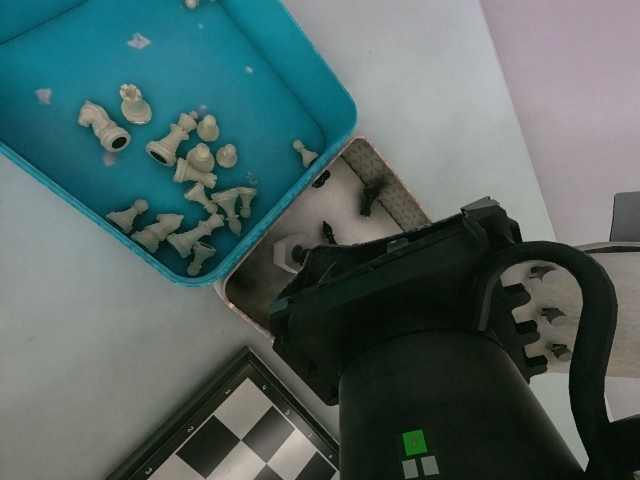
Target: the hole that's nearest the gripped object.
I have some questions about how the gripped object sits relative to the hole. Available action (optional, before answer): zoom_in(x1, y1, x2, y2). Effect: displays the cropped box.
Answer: zoom_in(260, 210, 360, 310)
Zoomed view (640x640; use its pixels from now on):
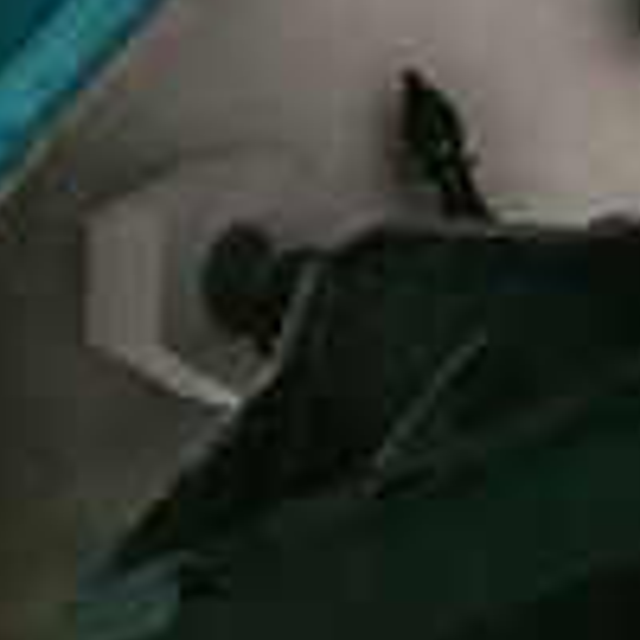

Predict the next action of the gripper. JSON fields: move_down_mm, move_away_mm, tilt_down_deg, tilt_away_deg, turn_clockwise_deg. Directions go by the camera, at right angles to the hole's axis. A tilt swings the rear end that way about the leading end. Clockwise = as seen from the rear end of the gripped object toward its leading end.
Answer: {"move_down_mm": -3.2, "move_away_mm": -4.6, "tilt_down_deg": 1, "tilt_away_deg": -3, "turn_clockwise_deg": 0}
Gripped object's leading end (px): x=300, y=310
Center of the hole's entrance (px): x=265, y=282
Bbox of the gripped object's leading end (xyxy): [242, 246, 355, 373]
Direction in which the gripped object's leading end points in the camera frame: [-0.50, 0.04, 0.86]
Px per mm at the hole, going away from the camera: 7.4
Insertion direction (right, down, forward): [-0.45, 0.03, 0.89]
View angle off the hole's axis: 22.7°
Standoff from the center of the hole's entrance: 0.7 mm
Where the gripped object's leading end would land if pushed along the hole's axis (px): x=297, y=309
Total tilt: 3.5°
